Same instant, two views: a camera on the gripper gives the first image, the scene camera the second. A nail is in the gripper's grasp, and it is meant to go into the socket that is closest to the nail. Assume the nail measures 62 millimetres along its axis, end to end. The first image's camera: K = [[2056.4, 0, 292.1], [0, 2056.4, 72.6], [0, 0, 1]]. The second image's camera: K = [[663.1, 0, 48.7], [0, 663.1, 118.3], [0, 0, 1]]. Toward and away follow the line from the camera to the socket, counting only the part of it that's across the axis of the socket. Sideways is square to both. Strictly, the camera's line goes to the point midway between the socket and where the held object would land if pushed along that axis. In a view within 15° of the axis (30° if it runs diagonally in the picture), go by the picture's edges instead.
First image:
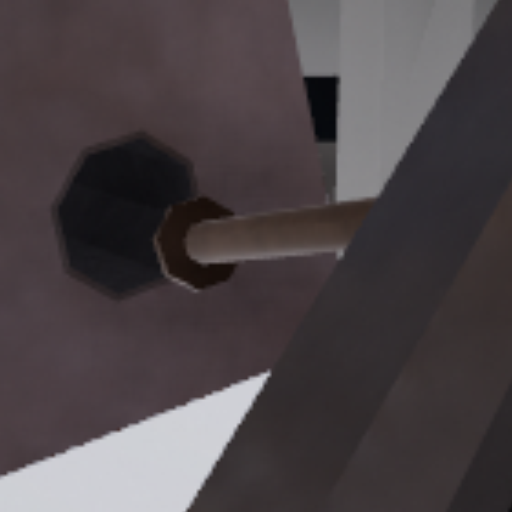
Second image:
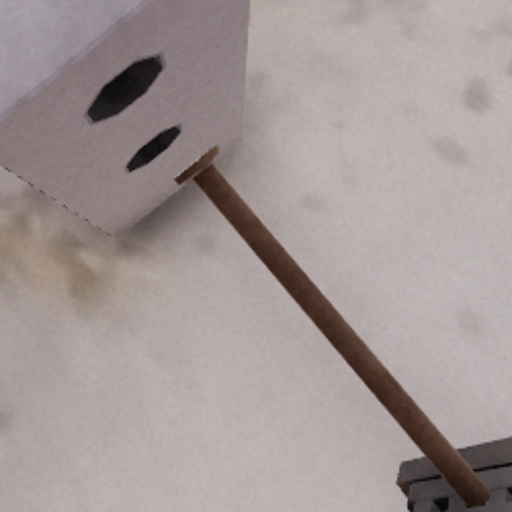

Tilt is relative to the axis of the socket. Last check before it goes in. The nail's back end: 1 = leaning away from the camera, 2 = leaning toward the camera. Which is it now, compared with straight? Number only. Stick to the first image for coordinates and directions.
2
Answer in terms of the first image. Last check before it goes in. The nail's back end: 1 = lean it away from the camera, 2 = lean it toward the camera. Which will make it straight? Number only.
1
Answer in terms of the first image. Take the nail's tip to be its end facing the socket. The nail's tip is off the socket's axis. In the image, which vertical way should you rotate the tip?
Up
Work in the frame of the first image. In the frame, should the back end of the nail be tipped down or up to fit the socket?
down
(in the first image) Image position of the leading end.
(196, 243)
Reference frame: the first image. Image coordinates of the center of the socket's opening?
(129, 216)
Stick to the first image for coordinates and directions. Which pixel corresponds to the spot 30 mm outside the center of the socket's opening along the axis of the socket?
(337, 285)
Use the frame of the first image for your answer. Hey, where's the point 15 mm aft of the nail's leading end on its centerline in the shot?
(289, 232)
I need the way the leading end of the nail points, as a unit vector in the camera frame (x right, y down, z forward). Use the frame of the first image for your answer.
[-0.44, 0.12, 0.89]
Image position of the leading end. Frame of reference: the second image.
(194, 162)
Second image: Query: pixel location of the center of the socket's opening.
(125, 89)
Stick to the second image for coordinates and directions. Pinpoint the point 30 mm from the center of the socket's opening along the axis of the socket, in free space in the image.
(299, 294)
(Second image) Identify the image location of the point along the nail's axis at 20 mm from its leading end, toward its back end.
(313, 302)
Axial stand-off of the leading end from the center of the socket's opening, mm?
12.1 mm
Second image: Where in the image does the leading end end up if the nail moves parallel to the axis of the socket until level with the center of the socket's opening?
(129, 86)
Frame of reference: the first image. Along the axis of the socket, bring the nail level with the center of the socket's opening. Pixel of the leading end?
(121, 218)
